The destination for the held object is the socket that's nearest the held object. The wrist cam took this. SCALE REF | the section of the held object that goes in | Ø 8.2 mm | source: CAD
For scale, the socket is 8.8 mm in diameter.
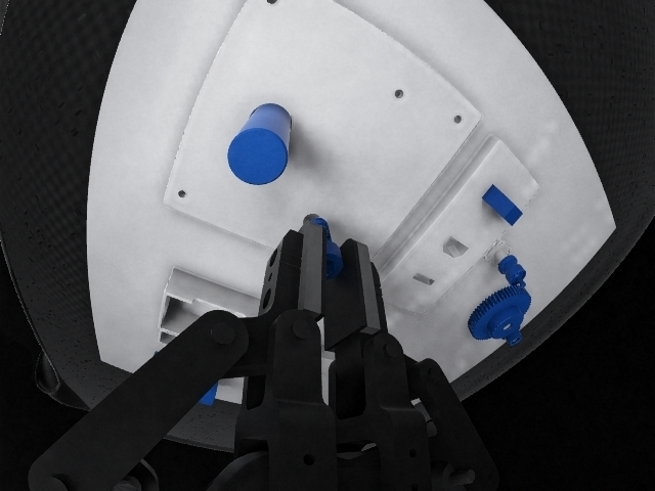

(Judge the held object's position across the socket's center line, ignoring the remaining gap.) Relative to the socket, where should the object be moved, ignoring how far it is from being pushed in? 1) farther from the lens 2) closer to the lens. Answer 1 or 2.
1
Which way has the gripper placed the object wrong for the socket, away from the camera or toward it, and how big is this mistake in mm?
Toward the camera, 4 mm.
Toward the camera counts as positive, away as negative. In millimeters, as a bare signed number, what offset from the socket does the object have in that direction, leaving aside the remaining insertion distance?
4
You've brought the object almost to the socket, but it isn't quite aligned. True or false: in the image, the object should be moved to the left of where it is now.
True
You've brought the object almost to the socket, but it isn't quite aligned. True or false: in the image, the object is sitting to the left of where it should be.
False
